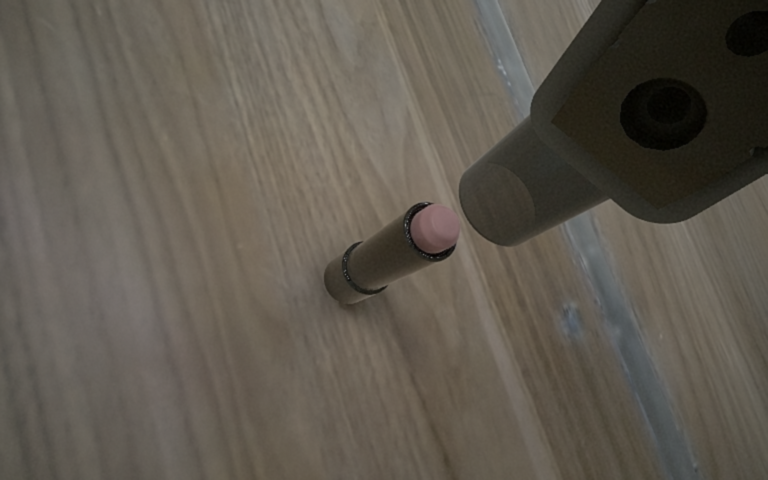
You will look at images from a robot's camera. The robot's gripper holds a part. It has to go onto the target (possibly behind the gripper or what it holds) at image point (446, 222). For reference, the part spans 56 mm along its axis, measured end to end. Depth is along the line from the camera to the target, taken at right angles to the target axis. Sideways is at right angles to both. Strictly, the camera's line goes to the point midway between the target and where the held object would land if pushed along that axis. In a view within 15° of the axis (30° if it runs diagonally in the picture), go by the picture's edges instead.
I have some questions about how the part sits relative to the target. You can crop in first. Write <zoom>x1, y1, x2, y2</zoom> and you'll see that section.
<zoom>410, 70, 630, 290</zoom>
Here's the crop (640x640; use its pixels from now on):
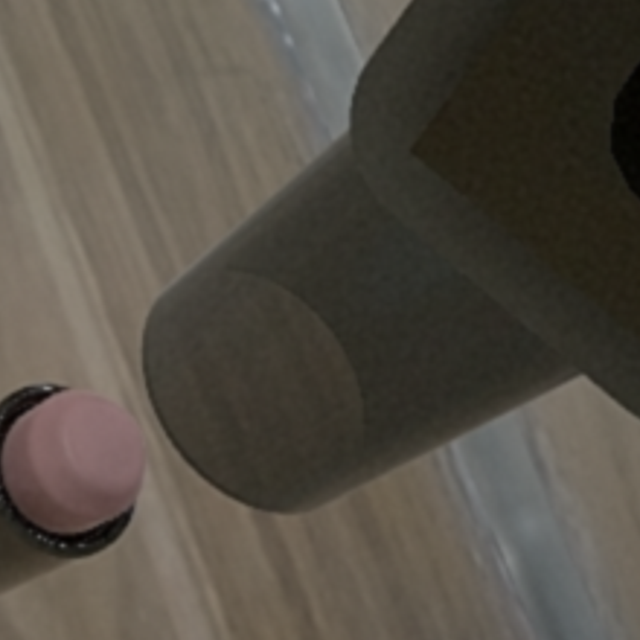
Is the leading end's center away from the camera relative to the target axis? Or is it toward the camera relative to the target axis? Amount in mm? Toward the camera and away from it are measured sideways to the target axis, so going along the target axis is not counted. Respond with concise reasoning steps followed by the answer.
Leading end at [258, 386], target at [106, 443]
Gap along the axis ≈ 19.4 mm
Pushed straight on, it lands at [103, 470]
Its miss has a component of 16.4 px toward the camera
Scale that way ≈ 9.6 px/mm
Offset = 16.4 / 9.6 = 1.7 mm
Answer: Toward, 1.7 mm
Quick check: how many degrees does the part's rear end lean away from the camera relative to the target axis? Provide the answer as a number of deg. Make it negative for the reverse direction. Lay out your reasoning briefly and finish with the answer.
If it were straight, the part would be seen about 46° from end-on
It's seen about 45° from end-on
Its rear end leans 46 - 45 = 1° toward the camera, so its leading end points away from the camera
Answer: -1
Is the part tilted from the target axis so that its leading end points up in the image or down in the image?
Down
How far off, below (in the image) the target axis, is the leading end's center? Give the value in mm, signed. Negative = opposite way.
+1.8
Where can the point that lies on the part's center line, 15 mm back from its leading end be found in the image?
[415, 280]
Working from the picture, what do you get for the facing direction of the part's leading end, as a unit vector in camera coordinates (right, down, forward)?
[-0.38, 0.34, 0.86]
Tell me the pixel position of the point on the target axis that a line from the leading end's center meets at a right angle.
[260, 354]
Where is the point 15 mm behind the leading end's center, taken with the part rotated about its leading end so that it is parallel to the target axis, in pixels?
[427, 294]
